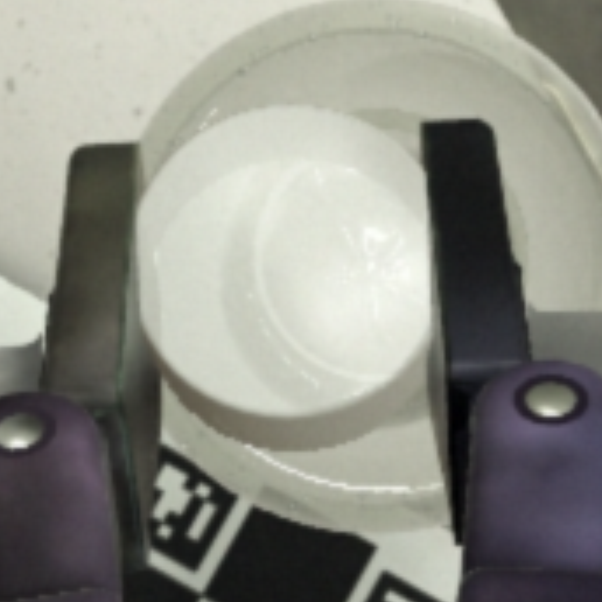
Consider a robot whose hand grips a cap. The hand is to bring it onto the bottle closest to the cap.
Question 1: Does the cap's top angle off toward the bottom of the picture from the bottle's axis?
no
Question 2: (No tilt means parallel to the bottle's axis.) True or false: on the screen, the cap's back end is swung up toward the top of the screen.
True
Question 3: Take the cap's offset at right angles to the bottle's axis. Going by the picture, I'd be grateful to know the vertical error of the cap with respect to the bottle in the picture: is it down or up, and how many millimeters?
Down, 4.7 mm
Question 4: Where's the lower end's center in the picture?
(294, 302)
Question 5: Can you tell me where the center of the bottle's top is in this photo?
(378, 258)
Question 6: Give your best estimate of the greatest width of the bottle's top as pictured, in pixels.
304 px
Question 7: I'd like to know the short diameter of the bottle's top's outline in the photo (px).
300 px
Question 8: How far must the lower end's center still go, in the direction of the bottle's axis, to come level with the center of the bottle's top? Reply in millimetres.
Hard to tell when looking along the axis: about 17 to 42 mm. A side view would help.
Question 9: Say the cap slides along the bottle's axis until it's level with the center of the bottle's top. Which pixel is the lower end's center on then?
(301, 301)
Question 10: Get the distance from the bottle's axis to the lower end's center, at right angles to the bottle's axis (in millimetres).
9.7 mm
